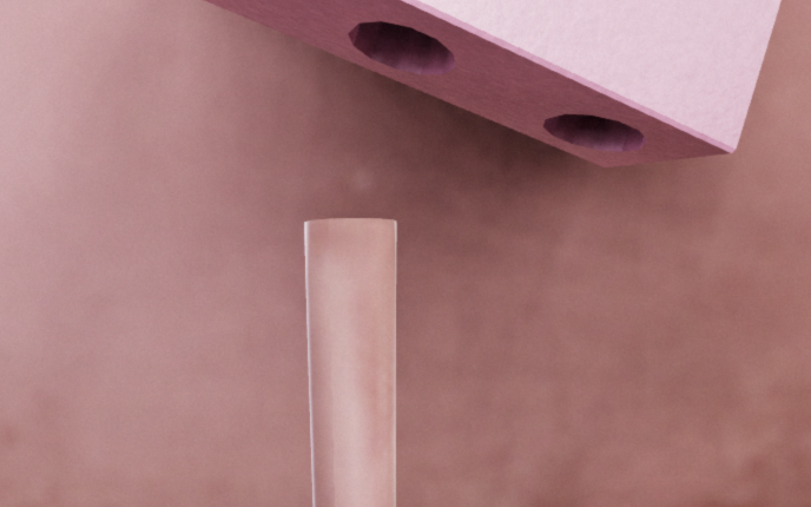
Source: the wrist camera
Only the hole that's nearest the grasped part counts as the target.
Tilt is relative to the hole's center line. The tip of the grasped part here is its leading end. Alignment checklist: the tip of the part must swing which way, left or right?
right
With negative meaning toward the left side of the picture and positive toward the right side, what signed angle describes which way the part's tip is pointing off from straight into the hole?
-17°
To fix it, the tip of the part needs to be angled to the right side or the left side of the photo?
It needs to be angled to the right side.
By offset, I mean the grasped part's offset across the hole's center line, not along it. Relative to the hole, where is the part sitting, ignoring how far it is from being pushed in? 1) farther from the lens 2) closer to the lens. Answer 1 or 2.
1
